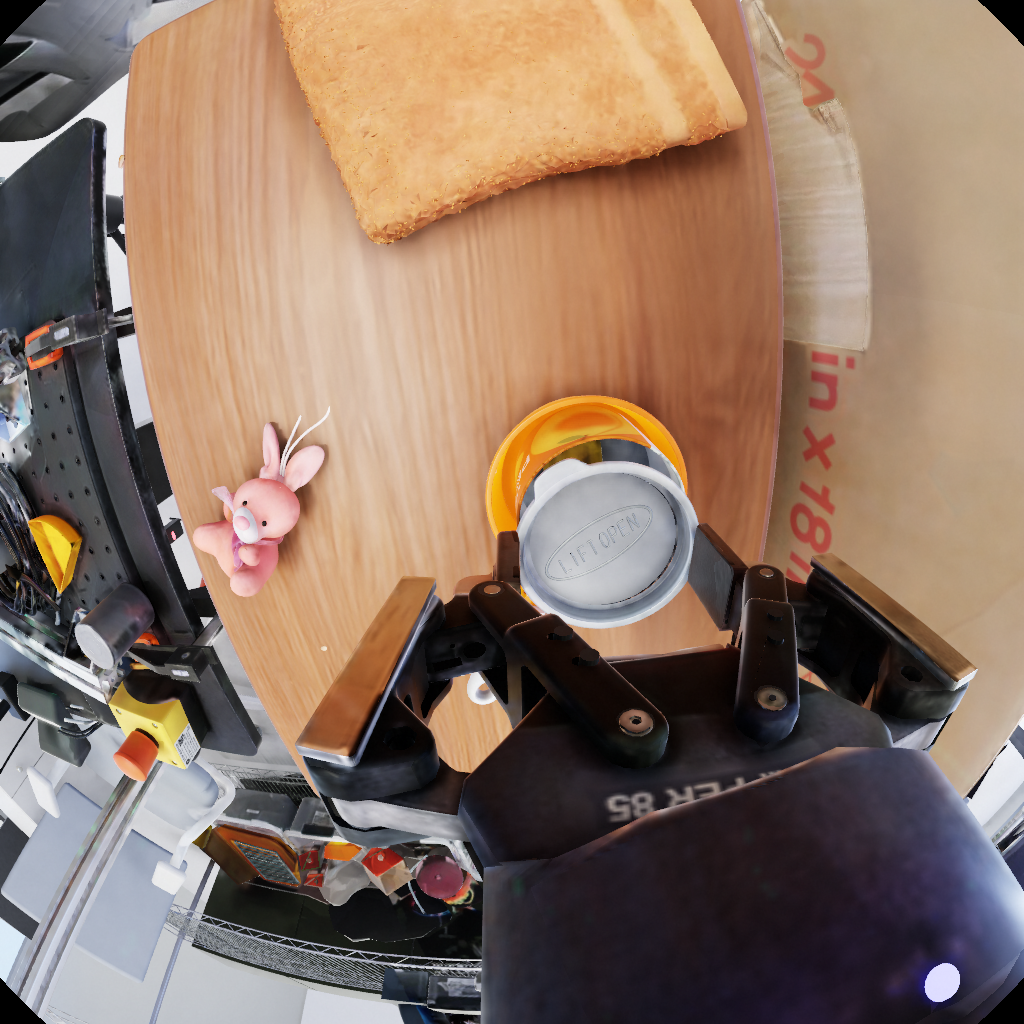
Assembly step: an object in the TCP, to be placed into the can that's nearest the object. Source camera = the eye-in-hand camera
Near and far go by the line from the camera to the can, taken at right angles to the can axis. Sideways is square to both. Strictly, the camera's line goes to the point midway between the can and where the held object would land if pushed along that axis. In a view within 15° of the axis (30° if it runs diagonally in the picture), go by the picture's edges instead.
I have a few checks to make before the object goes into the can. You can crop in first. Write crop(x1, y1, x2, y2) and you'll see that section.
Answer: crop(410, 370, 760, 720)
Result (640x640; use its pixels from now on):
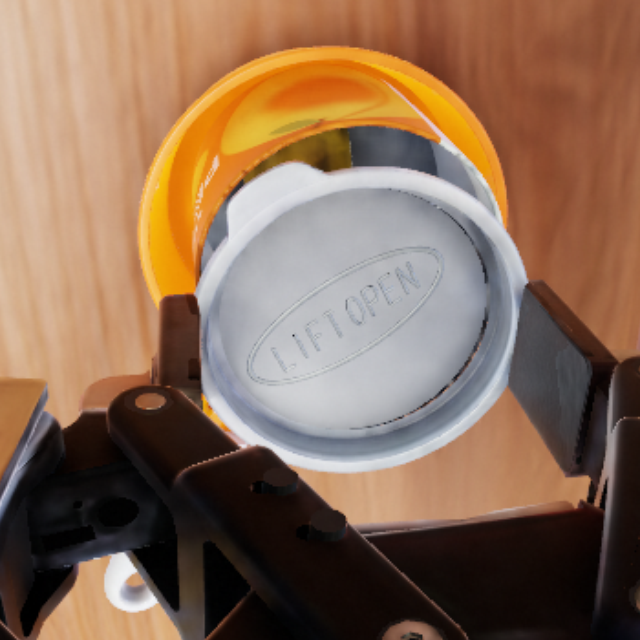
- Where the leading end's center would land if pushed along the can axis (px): [351, 302]
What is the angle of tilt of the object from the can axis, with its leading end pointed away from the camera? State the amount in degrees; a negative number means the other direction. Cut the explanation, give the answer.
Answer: -1
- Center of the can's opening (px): [355, 274]
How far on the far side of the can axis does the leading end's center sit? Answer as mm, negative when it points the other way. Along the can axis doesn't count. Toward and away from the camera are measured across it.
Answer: 5.7
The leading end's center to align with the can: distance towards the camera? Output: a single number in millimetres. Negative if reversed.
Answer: 5.7
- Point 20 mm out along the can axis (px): [375, 320]
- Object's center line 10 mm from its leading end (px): [365, 339]
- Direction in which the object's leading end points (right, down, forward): [-0.01, -0.42, 0.91]
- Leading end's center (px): [356, 313]
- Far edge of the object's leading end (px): [400, 425]
